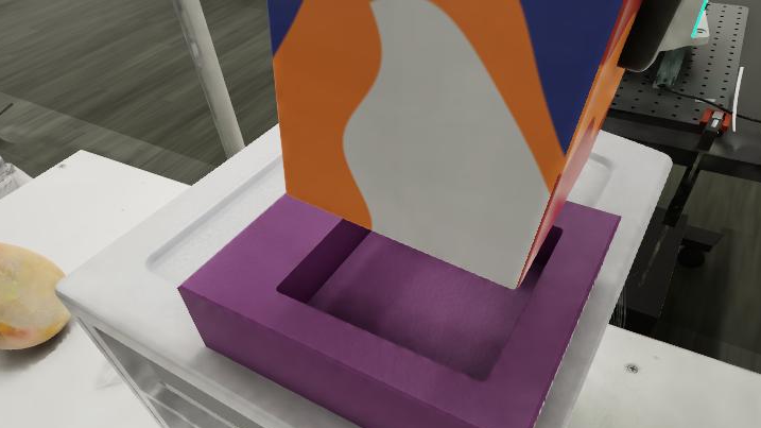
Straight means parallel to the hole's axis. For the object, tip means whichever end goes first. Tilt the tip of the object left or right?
Right
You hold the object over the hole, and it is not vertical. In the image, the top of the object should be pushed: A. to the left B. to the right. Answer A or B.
A
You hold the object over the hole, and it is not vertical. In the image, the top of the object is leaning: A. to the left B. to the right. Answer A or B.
B
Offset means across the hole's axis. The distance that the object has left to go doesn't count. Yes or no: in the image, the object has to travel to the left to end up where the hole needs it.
Yes
